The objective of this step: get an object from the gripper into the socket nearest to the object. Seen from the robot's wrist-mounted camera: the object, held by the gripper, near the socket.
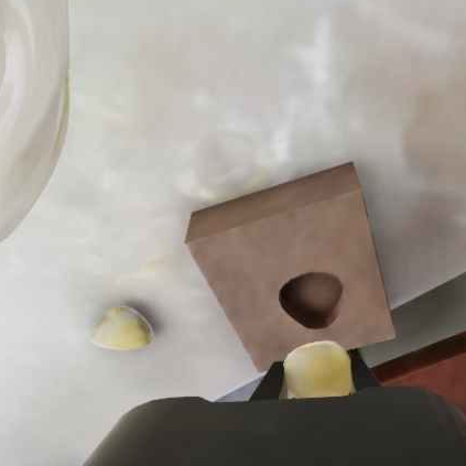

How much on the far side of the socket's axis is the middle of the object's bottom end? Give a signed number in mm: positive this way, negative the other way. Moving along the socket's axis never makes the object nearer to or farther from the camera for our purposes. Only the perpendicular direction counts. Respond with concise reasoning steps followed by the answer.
Leading end at (321, 369), socket at (314, 302)
Gap along the axis ≈ 32.7 mm
Pushed straight in, it lands at (314, 311)
Its miss has a component of 9.7 px away from the camera
Scale that way ≈ 1.88 px/mm
Offset = 9.7 / 1.88 = 5.2 mm
Answer: 5.2
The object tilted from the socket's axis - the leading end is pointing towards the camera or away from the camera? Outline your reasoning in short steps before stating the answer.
If it were straight, the object would be seen about 47° from end-on
It's seen about 35° from end-on
Its rear end leans 47 - 35 = 12° towards the camera, so its leading end points away from the camera
Answer: away
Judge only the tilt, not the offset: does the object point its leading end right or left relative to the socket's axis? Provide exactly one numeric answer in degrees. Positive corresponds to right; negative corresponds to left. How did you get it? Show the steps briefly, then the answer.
Leading end at (321, 369)
10 mm back along its center line: (321, 385)
If it were straight, that would be at (323, 390)
The difference has a component of 1.2 px left
At about 2.87 px/mm, that's 1.2 / 2.87 = 0.4 mm
Its rear end leans asin(0.4 / 10) = 2° that way, so its leading end points right
Answer: 2
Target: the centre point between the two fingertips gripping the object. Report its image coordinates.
(313, 369)
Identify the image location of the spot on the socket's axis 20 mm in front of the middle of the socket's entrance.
(318, 335)
